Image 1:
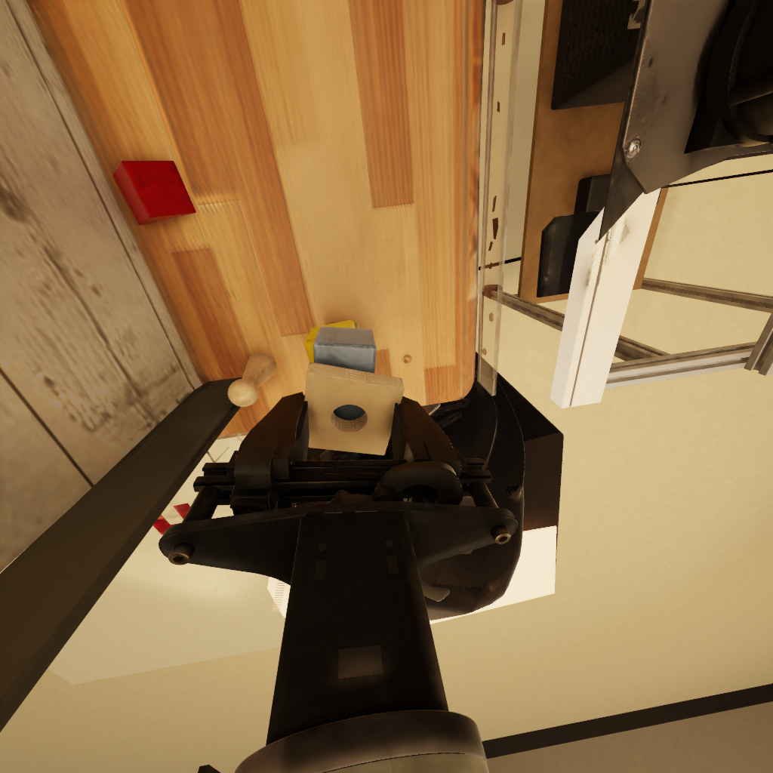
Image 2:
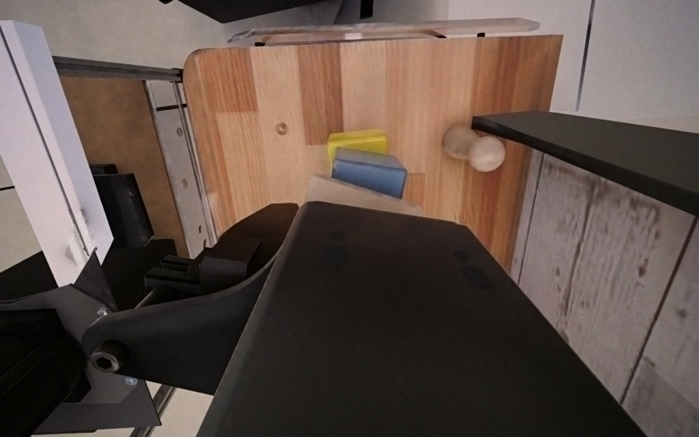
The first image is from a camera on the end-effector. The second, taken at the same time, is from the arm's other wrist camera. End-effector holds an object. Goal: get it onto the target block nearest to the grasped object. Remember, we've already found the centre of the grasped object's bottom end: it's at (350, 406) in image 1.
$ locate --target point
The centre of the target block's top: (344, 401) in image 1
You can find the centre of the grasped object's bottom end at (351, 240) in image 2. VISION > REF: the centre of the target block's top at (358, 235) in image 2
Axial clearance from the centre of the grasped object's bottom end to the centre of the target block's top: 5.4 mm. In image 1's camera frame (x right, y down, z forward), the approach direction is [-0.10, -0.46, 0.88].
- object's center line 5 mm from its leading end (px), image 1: (350, 413)
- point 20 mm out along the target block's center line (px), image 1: (343, 423)
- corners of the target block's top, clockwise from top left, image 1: (312, 342), (377, 346), (369, 448), (315, 448)
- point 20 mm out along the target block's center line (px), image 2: (360, 259)
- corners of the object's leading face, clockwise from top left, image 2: (313, 172), (419, 202), (385, 300), (286, 275)
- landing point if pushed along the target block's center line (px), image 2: (350, 234)
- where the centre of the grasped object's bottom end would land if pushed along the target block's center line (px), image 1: (350, 401)
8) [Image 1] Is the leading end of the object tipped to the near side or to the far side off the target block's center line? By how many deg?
7° to the near side
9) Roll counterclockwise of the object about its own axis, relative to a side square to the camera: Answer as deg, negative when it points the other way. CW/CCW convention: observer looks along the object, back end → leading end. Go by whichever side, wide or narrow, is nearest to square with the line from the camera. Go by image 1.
-8
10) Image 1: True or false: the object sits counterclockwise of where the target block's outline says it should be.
False.
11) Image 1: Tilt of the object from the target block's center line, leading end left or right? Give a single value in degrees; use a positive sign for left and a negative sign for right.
0
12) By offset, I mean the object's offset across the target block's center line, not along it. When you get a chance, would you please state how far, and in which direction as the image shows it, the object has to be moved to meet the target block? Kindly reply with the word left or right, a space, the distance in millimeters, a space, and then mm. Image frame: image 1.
left 3.1 mm
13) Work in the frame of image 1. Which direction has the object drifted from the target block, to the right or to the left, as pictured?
It has drifted to the right.
